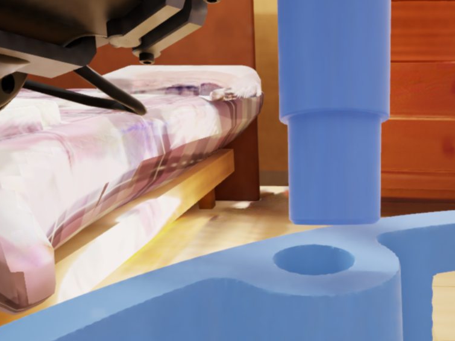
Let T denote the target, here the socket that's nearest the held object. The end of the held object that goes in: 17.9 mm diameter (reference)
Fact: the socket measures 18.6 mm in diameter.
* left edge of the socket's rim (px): (273, 257)
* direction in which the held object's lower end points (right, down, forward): [0.01, 0.99, 0.12]
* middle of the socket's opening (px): (314, 258)
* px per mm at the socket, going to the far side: 1.6
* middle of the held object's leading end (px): (334, 223)
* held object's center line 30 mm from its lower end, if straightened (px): (339, 59)
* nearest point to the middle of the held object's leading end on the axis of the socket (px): (314, 208)

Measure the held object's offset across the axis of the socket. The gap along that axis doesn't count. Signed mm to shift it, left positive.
4.2 mm

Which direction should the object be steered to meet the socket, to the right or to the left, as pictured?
It should be steered to the left.
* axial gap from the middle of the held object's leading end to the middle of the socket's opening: 11.9 mm

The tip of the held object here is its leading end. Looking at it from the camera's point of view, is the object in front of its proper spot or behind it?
front
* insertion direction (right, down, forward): [0.00, 0.92, 0.39]

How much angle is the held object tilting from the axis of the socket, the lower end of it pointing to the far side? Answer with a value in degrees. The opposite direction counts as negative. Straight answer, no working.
-16

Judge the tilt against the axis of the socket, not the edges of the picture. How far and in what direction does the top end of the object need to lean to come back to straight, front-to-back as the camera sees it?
16° toward the camera
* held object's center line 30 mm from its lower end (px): (333, 66)

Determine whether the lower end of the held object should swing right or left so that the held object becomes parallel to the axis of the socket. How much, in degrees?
left, 1°
